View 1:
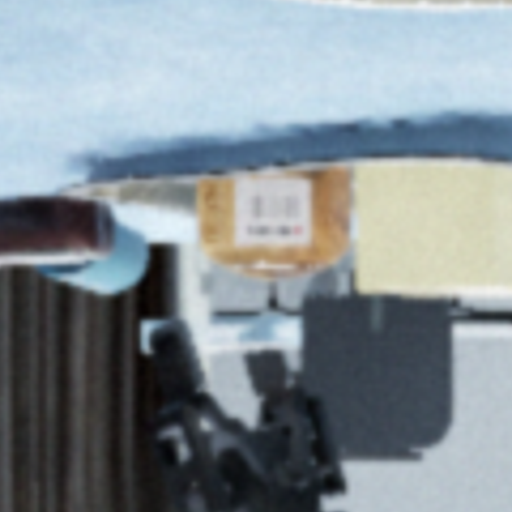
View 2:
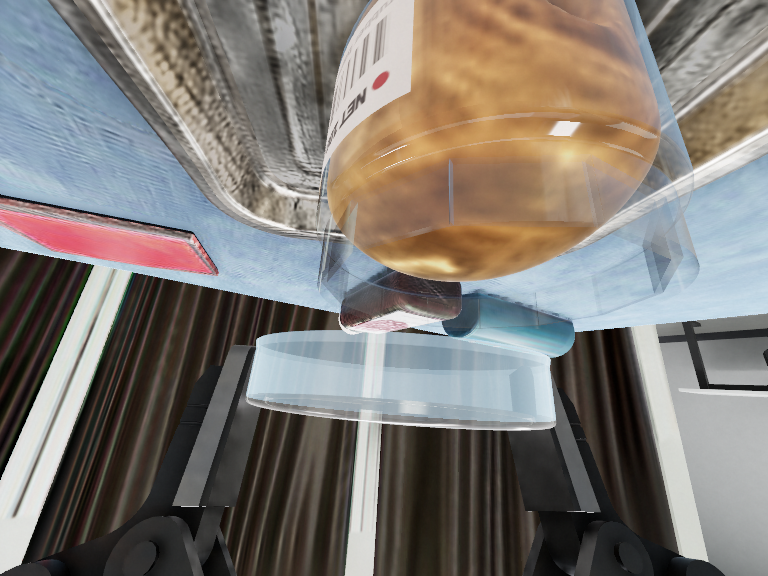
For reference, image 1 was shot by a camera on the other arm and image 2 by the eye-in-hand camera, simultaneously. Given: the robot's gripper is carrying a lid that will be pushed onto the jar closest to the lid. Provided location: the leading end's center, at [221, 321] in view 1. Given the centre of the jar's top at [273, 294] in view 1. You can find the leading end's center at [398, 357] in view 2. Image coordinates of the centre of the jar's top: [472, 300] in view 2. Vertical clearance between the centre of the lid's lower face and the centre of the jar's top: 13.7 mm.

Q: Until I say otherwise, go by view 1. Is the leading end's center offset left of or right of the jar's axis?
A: Left
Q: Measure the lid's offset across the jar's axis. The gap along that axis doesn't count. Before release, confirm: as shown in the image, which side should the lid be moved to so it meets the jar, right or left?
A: Right
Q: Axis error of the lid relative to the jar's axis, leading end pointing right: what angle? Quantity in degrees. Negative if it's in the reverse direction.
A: -0.7
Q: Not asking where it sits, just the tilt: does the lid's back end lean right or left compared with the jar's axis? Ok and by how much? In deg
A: Right, 0.7°
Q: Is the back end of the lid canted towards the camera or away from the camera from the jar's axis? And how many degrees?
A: Towards, 1.0°
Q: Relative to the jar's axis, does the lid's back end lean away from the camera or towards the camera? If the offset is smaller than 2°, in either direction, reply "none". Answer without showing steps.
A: none
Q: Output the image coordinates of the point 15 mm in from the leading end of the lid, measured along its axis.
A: [221, 349]
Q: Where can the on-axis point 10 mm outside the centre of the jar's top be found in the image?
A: [274, 313]
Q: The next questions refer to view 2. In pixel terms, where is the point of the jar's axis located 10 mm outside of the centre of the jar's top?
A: [473, 339]
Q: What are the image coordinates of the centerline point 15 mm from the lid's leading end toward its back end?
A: [395, 409]
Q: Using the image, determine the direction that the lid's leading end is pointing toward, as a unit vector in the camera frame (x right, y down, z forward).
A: [0.07, -0.94, 0.34]
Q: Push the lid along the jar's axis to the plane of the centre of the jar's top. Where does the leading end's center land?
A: [400, 315]
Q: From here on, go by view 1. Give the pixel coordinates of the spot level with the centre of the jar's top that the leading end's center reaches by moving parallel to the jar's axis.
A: [220, 295]
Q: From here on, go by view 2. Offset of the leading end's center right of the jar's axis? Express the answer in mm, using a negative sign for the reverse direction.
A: -20.5
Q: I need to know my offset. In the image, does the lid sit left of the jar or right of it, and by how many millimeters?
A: Left of it, 20.5 mm
